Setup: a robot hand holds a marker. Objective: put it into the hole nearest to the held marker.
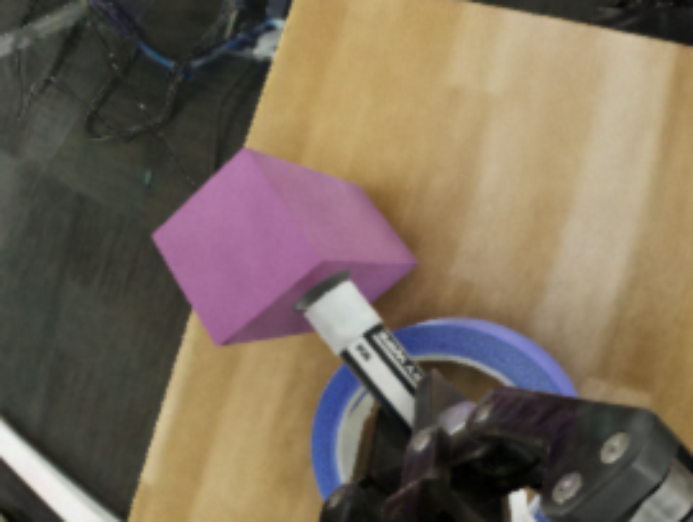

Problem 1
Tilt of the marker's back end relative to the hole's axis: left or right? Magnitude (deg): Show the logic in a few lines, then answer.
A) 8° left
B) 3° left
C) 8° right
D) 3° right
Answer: Leading end at (327, 297)
30 mm back along its center line: (386, 370)
If it were straight, that would be at (381, 373)
The difference has a component of 5.5 px right
At about 3.24 px/mm, that's 5.5 / 3.24 = 1.7 mm
Its back end leans asin(1.7 / 30) = 3° that way, so its leading end points left
Final answer: D
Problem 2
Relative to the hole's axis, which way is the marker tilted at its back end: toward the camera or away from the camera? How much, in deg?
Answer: 5° away
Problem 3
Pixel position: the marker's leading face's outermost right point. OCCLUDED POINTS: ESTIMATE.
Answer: (349, 280)
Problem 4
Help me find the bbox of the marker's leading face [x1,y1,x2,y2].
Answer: [304, 280, 349, 315]
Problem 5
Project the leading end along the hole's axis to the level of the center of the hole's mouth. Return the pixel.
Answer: (322, 291)
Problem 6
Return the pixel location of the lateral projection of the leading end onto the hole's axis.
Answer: (326, 298)
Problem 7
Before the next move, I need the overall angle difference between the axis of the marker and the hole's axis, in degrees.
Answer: 6
